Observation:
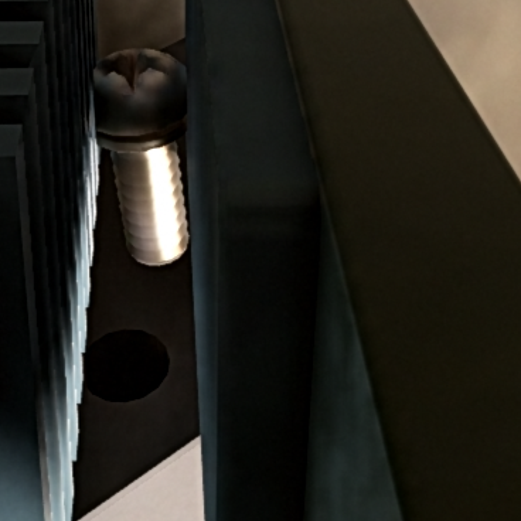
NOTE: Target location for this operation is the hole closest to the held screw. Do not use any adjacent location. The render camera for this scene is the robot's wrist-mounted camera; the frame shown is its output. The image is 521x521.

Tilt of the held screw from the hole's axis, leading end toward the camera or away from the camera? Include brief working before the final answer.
Leading end at (158, 245)
10 mm back along its center line: (142, 140)
If it were straight, that would be at (144, 145)
The difference has a component of 5.0 px away from the camera
At about 9.61 px/mm, that's 5.0 / 9.61 = 0.5 mm
Its back end leans asin(0.5 / 10) = 3° that way, so its leading end points toward the camera
So: toward

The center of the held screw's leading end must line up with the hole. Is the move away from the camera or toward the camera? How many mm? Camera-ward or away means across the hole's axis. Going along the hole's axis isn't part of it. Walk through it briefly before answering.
Leading end at (158, 245), hole at (124, 364)
Gap along the axis ≈ 12.8 mm
Pushed straight in, it lands at (172, 353)
Its miss has a component of 2.3 px away from the camera
Scale that way ≈ 9.91 px/mm
Offset = 2.3 / 9.91 = 0.2 mm
So: toward, 0.2 mm
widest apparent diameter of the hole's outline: 91 px
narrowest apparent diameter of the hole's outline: 71 px
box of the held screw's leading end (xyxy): [126, 223, 189, 267]
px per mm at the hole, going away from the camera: 10.0
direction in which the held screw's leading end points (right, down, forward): [0.08, 0.80, 0.60]
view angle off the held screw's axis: 47°
